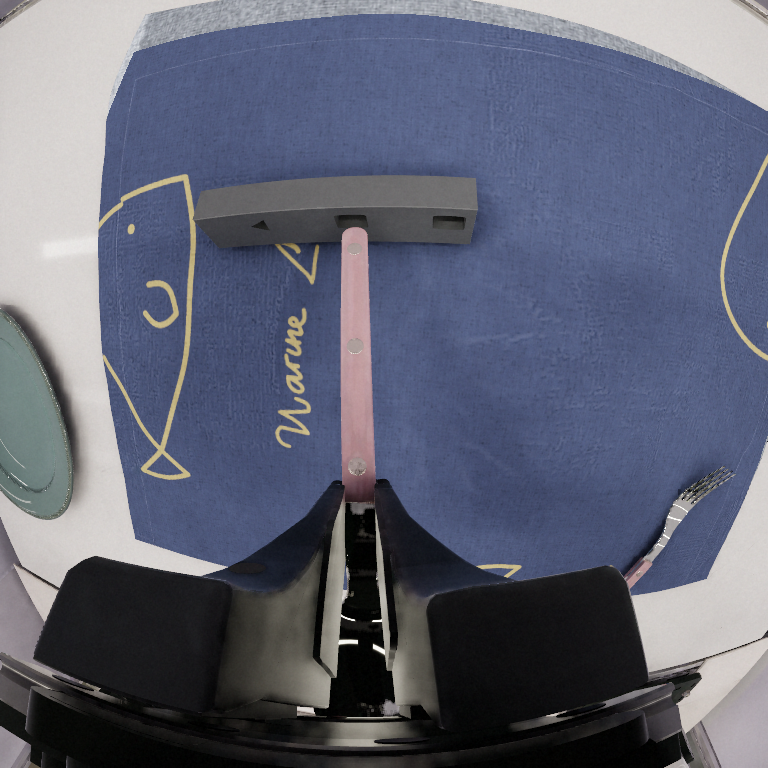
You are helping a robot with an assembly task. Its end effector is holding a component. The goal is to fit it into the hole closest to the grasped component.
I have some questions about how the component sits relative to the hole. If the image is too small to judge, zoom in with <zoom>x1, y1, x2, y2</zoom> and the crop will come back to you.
<zoom>270, 160, 400, 290</zoom>
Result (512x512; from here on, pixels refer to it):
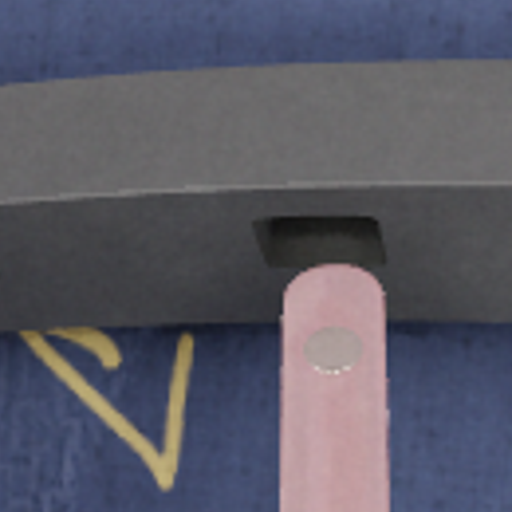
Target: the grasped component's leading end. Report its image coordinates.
(334, 281)
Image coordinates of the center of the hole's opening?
(320, 242)
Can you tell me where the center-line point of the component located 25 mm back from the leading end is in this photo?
(334, 458)
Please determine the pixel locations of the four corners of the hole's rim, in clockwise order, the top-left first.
(248, 217), (376, 214), (388, 267), (267, 269)
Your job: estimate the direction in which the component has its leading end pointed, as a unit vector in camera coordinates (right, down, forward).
[-0.04, -0.95, 0.31]
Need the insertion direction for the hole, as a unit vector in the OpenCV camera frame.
[0.06, -0.98, 0.17]
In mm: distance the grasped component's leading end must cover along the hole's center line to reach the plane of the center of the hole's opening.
9.4 mm
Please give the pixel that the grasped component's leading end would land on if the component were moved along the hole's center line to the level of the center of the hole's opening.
(342, 216)
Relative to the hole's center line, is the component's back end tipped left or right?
right
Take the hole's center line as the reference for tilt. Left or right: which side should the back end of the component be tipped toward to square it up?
Left
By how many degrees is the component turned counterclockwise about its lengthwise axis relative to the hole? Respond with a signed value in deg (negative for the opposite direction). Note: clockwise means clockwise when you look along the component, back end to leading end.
-6
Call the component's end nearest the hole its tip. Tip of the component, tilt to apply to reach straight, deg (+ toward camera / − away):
9°
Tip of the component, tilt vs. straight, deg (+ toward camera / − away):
-9°
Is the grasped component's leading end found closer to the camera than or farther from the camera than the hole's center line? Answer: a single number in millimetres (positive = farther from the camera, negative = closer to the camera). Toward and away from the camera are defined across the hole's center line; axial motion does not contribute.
-6.4
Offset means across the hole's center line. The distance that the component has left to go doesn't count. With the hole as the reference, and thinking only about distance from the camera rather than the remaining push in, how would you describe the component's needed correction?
Further from the camera
